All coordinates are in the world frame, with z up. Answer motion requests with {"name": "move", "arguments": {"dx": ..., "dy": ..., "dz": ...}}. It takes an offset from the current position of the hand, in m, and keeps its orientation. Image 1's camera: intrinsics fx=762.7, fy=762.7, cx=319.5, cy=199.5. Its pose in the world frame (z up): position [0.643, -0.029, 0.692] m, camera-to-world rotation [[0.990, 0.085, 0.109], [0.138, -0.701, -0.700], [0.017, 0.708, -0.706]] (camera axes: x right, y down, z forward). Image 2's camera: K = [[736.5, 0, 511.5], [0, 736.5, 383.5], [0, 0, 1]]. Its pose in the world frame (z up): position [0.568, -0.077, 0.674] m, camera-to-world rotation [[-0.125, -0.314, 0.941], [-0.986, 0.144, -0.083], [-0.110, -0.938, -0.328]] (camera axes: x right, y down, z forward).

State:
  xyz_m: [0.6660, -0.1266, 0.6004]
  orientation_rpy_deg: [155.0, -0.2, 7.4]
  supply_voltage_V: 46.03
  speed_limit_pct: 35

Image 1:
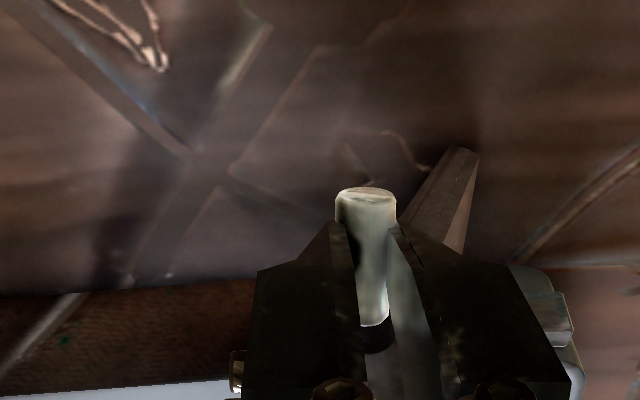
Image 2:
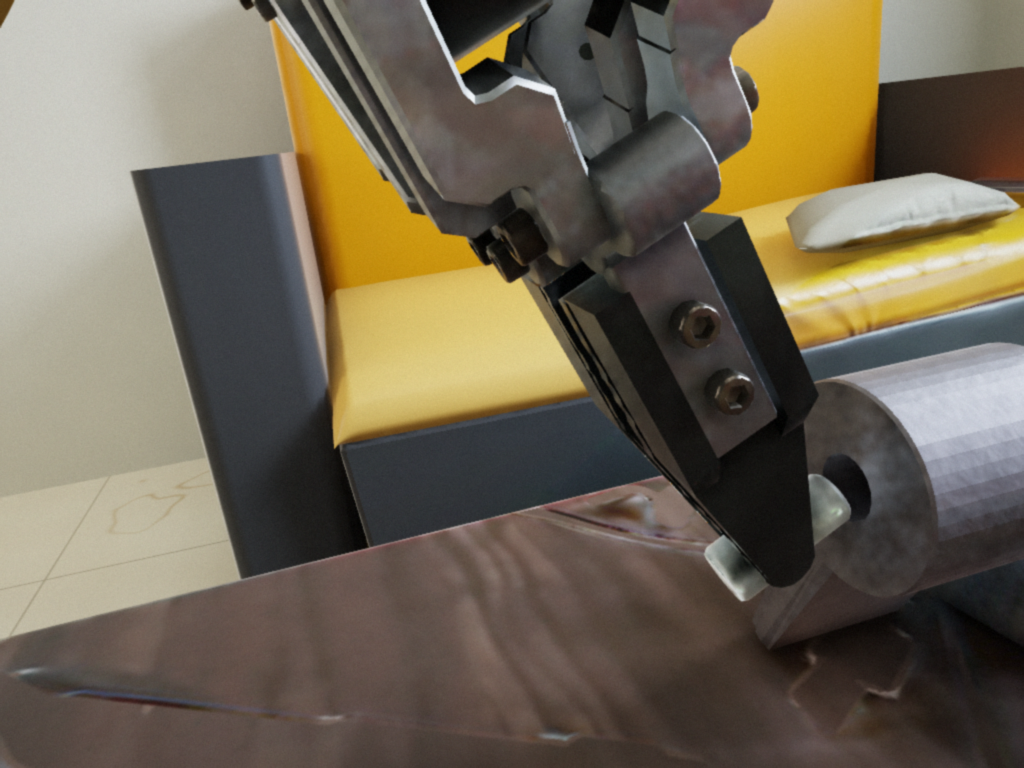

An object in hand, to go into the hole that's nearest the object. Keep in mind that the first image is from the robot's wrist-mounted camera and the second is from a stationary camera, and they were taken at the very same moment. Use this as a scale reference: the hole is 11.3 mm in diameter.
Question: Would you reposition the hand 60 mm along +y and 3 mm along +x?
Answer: {"name": "move", "arguments": {"dx": 0.0030, "dy": 0.0600, "dz": 0.0000}}

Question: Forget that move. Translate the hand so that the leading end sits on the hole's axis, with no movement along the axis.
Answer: {"name": "move", "arguments": {"dx": 0.0006, "dy": 0.0001, "dz": 0.0001}}

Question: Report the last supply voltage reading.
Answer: 46.03 V
